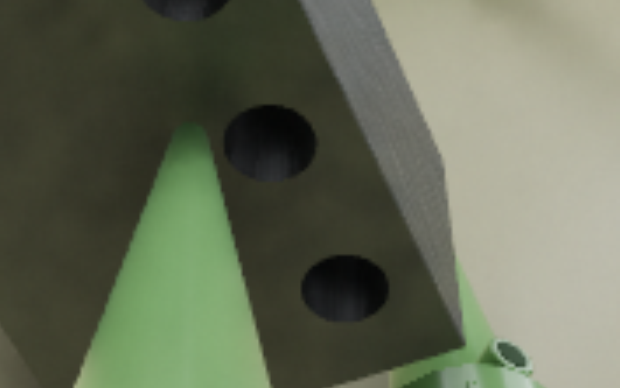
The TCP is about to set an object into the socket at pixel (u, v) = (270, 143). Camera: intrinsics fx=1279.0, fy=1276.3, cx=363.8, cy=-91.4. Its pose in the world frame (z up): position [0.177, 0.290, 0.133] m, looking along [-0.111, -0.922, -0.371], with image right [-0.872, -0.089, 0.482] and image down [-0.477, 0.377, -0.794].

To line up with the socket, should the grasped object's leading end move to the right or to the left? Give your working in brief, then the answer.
Leading end at [190, 135], socket at [270, 143]
Gap along the axis ≈ 2.3 mm
Pushed straight in, it lands at [192, 123]
Its miss has a component of 79.8 px to the left
Scale that way ≈ 9.09 px/mm
Offset = 79.8 / 9.09 = 8.8 mm
Final answer: right
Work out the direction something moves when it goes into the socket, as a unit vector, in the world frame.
[0.12, -0.99, 0.00]
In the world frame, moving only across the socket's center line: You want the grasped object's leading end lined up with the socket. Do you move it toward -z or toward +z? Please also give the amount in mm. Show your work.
Move to the right ≈ 8.8 mm, along [-0.93, -0.12, 0.35]
Move further from the camera ≈ 1.5 mm, along [-0.35, -0.04, -0.94]
z: 8.8 × 0.35 + 1.5 × -0.94 = 1.7 mm
Final answer: 1.7 mm +z
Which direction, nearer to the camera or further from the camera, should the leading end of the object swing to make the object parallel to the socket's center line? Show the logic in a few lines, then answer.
If it were straight, the object would be seen about 36° from end-on
It's seen about 22° from end-on
Its tail end leans 36 - 22 = 14° nearer to the camera, so its leading end points further from the camera
Final answer: nearer
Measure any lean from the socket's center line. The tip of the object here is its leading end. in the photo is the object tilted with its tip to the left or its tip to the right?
left
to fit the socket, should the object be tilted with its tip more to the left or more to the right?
right
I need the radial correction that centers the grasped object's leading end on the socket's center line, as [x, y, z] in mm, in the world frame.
[-8.7, -1.1, 1.6]
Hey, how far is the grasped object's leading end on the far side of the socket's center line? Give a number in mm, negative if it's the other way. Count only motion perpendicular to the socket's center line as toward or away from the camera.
-1.5
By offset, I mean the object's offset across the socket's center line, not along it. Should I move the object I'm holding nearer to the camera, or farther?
I should move it farther.
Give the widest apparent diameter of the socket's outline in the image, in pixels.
94
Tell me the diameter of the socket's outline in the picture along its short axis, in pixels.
76
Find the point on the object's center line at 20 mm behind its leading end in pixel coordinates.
[184, 219]
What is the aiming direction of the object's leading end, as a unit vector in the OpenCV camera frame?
[-0.10, -0.22, 0.97]
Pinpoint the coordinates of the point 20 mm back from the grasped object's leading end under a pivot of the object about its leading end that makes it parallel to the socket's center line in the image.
[168, 261]
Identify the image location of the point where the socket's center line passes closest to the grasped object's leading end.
[269, 156]
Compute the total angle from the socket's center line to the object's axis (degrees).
14
